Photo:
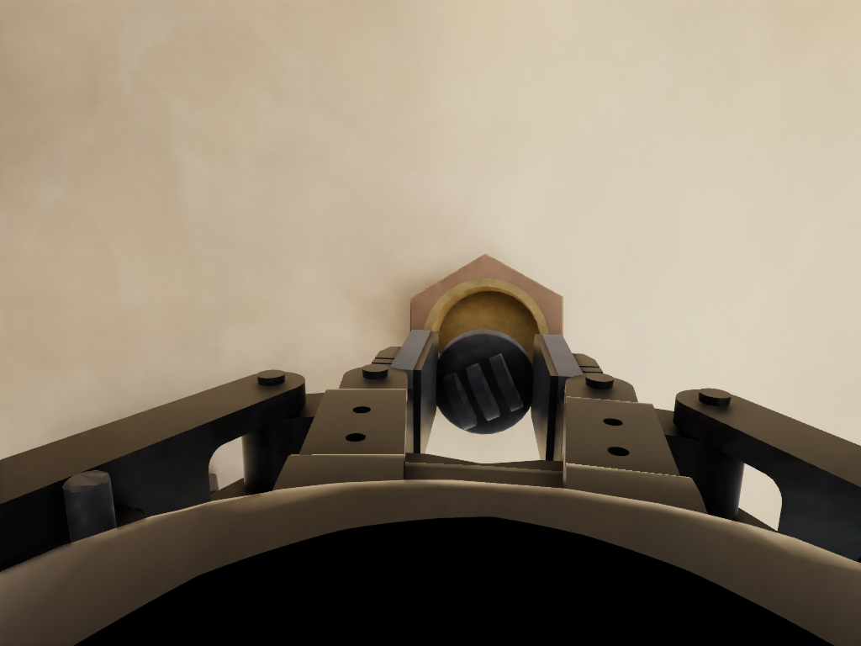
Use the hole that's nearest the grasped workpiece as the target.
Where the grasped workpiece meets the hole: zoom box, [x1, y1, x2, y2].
[390, 250, 700, 560]
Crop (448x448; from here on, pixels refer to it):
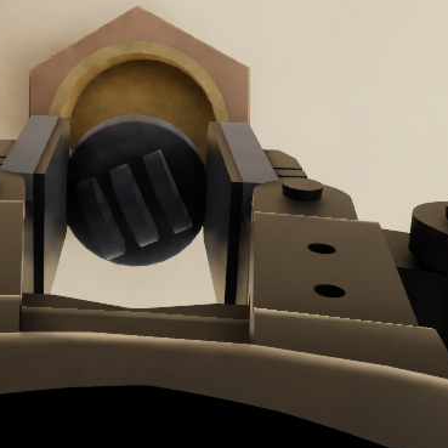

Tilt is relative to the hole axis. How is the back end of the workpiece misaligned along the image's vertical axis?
Tilted down

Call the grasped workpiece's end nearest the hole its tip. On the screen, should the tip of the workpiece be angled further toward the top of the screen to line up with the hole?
No

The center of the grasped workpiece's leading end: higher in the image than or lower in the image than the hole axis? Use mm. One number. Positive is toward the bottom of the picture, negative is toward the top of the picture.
10

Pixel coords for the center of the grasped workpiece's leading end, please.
[134, 183]

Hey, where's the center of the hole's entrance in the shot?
[136, 132]

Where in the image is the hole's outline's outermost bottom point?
[136, 212]

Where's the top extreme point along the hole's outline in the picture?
[136, 52]

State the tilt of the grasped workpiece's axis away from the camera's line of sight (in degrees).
15

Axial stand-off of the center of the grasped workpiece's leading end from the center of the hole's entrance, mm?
Can't tell exactly from nearly end-on: probably 0 to 16 mm. A side view would settle it.

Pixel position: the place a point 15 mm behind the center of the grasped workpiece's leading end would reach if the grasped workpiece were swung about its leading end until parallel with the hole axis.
[126, 187]

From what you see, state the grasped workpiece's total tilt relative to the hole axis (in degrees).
13
